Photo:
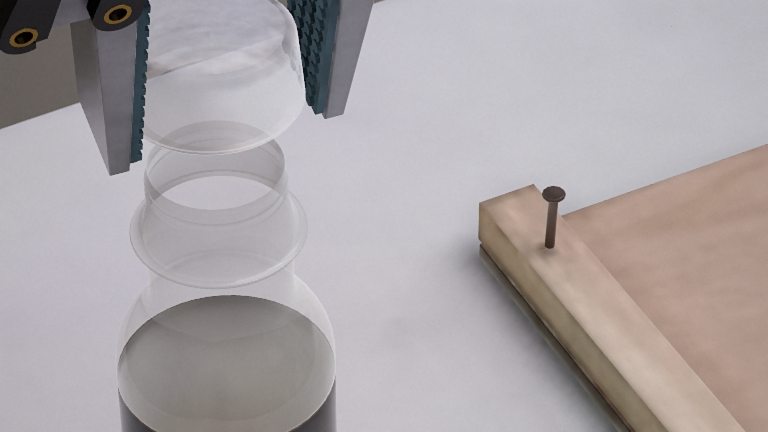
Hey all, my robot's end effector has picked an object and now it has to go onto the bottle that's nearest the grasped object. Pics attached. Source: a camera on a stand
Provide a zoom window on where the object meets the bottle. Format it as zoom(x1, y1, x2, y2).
zoom(100, 30, 370, 300)
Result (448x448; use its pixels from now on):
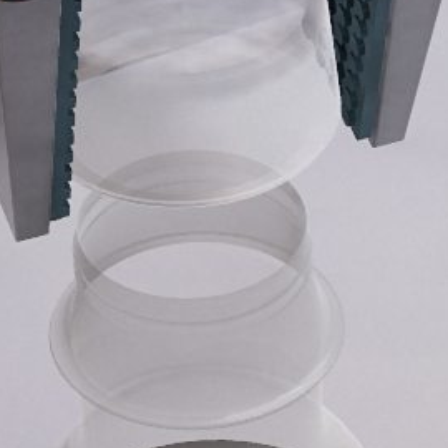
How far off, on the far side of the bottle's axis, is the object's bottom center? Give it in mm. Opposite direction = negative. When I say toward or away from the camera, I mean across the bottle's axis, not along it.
5
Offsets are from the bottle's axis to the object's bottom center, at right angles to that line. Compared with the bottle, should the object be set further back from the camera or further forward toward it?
Further forward
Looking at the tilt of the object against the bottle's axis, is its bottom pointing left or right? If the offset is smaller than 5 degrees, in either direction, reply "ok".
ok
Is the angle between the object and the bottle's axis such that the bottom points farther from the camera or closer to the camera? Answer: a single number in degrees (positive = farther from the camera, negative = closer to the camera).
-3
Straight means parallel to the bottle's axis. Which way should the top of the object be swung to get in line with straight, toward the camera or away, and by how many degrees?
Toward the camera, 3°
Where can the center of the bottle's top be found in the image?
(192, 239)
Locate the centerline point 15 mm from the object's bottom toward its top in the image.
(182, 31)
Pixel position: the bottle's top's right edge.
(312, 233)
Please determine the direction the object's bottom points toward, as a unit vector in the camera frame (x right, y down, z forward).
[0.02, 0.79, 0.62]
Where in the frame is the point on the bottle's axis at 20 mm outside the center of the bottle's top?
(186, 128)
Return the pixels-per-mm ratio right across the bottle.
7.2
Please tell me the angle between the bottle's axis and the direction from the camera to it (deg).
50 degrees
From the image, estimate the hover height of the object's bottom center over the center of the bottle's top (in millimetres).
17 mm
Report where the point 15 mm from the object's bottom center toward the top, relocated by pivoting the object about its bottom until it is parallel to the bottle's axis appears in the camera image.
(183, 34)
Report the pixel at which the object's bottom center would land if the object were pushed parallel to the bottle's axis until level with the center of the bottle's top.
(193, 217)
